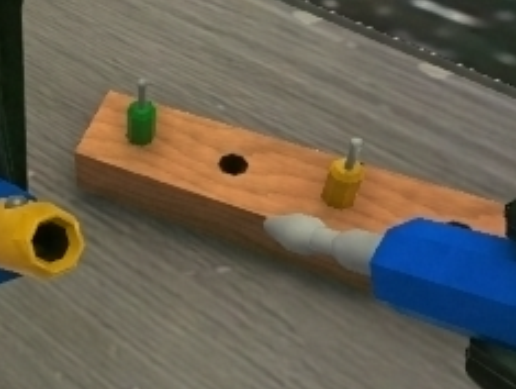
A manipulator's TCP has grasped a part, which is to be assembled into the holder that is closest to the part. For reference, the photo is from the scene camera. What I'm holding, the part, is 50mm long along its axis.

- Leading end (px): [267, 224]
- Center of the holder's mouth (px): [54, 243]
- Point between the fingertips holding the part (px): [473, 300]
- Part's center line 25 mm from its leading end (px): [491, 289]
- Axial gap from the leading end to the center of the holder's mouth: 33.2 mm
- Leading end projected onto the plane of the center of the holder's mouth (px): [97, 202]

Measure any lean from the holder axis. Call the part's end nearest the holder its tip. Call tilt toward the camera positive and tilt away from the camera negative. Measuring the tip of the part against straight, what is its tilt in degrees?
+3°

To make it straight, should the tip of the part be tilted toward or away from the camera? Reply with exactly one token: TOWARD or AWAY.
AWAY

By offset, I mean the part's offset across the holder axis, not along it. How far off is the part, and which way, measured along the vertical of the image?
7.1 mm toward the top

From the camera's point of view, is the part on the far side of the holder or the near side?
The far side

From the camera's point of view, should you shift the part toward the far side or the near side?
The near side

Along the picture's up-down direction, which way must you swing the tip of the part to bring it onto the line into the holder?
Downward

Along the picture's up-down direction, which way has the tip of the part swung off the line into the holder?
Upward
